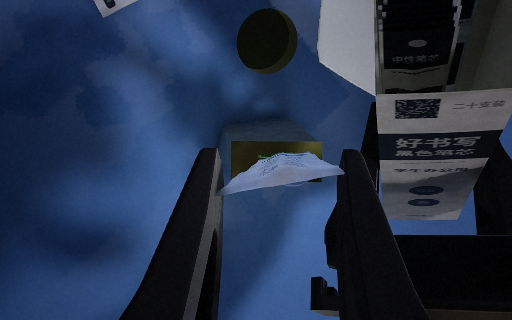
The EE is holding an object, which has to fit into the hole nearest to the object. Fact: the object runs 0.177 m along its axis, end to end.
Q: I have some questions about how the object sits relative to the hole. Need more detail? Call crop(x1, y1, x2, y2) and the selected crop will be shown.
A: crop(230, 100, 330, 200)
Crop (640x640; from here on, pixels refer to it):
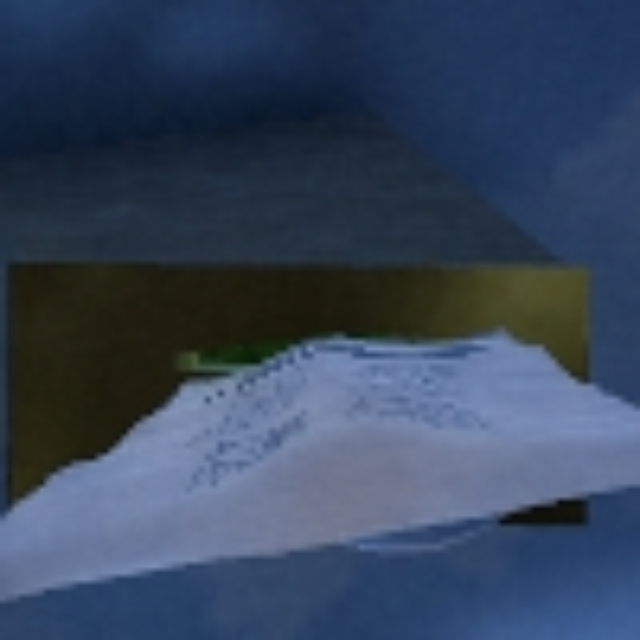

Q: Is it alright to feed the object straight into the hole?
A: Yes. It's lined up and straight, so push it straight in.

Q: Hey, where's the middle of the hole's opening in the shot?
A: [351, 354]

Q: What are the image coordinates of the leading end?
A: [348, 357]

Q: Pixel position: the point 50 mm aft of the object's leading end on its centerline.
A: [345, 379]

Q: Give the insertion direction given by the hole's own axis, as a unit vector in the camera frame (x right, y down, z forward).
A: [0.04, -0.03, 1.00]

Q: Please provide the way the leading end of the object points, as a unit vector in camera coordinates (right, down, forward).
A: [0.06, -0.04, 1.00]

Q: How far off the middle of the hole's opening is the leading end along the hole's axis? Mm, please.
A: Hard to tell when looking along the axis: about 17 to 48 mm. A look from the side would settle it.

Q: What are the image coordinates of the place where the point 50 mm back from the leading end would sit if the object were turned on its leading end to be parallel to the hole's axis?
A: [356, 378]

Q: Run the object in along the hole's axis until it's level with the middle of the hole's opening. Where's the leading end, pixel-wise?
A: [344, 349]
